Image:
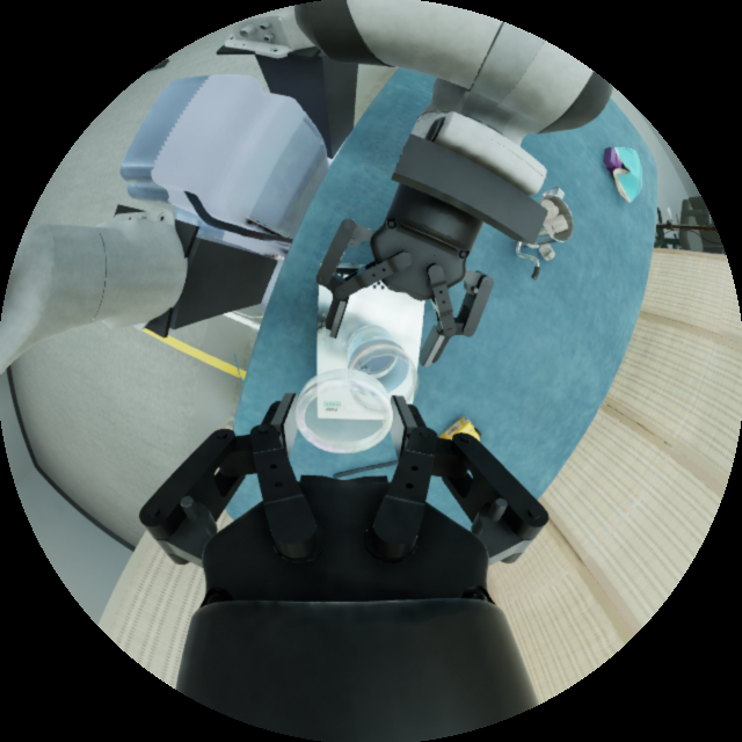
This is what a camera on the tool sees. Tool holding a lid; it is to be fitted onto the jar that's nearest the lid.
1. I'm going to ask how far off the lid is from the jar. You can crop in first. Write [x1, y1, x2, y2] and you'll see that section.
[210, 290, 450, 530]
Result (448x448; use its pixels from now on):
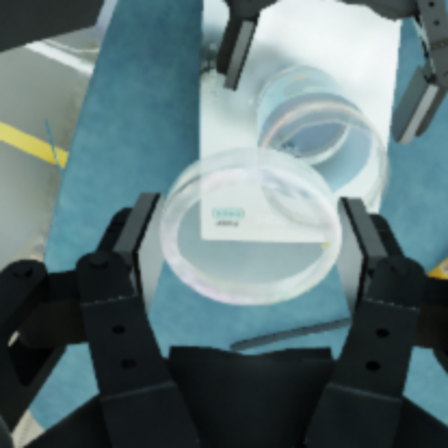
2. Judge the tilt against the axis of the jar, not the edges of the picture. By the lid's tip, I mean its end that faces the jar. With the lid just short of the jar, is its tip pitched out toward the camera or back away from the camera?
Out toward the camera
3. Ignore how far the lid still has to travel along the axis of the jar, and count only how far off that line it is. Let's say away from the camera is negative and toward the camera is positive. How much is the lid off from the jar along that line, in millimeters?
+6 mm
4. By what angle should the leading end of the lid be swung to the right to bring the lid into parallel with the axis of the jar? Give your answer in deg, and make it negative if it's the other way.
-3
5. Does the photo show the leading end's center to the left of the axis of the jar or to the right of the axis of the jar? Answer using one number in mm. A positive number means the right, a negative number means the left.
-29
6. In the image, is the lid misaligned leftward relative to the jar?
Yes
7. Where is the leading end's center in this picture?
[250, 223]
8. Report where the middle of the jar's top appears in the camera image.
[327, 180]
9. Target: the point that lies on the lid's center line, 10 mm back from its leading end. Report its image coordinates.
[250, 243]
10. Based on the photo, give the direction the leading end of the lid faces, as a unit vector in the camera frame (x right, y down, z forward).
[-0.07, -0.49, 0.87]
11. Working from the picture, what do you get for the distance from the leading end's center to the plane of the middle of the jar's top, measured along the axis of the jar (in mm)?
38
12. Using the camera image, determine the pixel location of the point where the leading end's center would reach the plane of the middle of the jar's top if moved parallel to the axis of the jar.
[251, 178]
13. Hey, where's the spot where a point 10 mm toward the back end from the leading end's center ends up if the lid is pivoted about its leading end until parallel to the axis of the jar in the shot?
[250, 238]
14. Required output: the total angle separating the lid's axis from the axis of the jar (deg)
10
